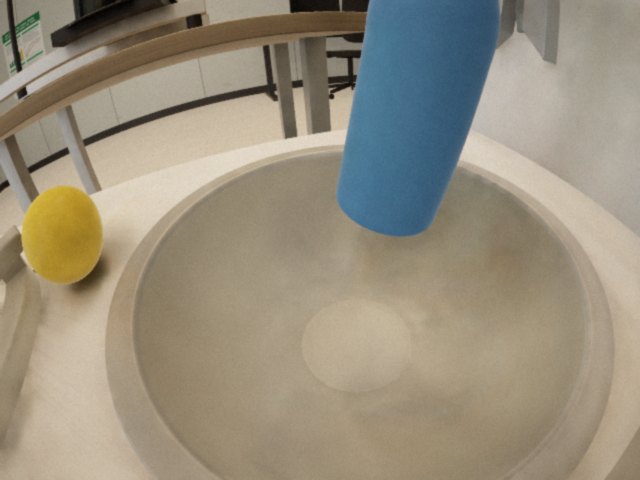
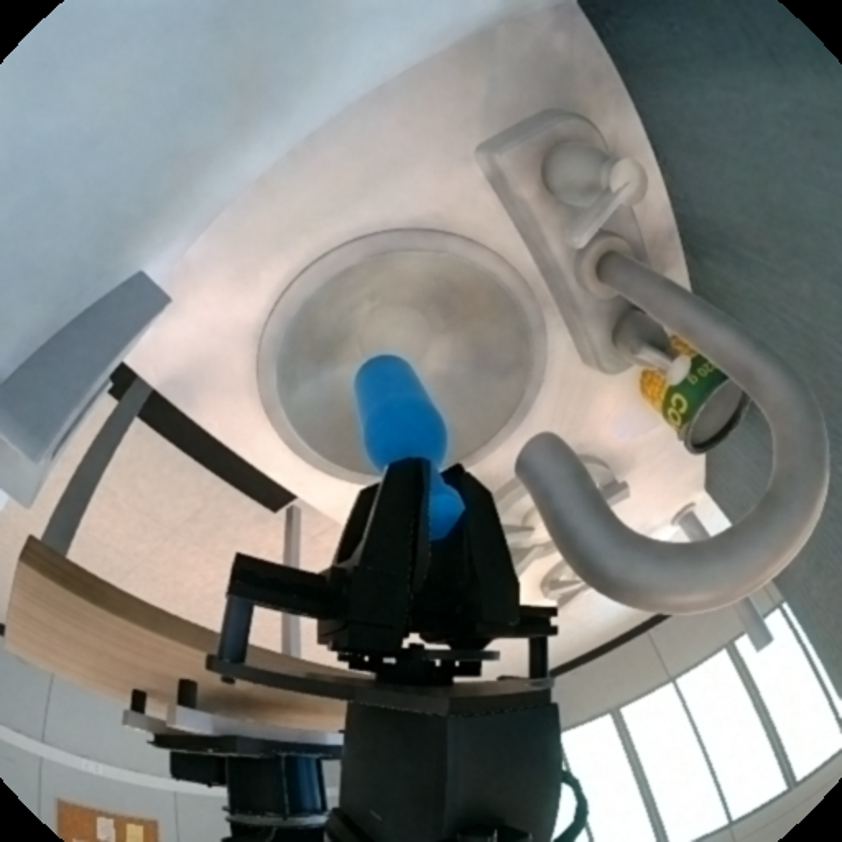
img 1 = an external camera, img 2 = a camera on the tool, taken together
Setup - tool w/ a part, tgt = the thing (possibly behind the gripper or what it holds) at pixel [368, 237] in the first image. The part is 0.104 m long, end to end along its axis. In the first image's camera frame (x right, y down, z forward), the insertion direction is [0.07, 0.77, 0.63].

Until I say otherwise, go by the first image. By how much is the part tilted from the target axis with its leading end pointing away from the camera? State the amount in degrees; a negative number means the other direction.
3
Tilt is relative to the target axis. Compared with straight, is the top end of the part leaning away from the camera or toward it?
Toward
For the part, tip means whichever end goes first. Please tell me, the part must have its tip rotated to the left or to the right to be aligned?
To the right.
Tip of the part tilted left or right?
Left
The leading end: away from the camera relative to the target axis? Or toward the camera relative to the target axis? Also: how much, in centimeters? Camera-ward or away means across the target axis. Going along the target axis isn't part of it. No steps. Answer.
away, 1.30 cm
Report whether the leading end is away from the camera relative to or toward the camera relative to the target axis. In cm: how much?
away, 1.30 cm
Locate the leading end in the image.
[385, 203]
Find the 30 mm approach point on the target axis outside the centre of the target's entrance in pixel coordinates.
[371, 137]
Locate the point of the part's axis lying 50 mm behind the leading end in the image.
[428, 44]
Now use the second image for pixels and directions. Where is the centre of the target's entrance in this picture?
[410, 383]
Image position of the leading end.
[385, 384]
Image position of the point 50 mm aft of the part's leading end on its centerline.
[401, 428]
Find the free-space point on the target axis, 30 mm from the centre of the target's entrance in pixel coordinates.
[420, 417]
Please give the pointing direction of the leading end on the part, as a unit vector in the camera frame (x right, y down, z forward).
[-0.21, -0.44, 0.87]
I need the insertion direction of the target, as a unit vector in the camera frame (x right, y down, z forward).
[-0.18, -0.60, 0.78]
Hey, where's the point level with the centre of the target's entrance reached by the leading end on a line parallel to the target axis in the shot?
[384, 380]
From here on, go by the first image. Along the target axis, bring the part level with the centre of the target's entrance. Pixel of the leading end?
[384, 213]
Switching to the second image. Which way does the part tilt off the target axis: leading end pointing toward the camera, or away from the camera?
away
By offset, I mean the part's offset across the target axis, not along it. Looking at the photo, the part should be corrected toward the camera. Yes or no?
No
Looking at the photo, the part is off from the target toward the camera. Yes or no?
Yes
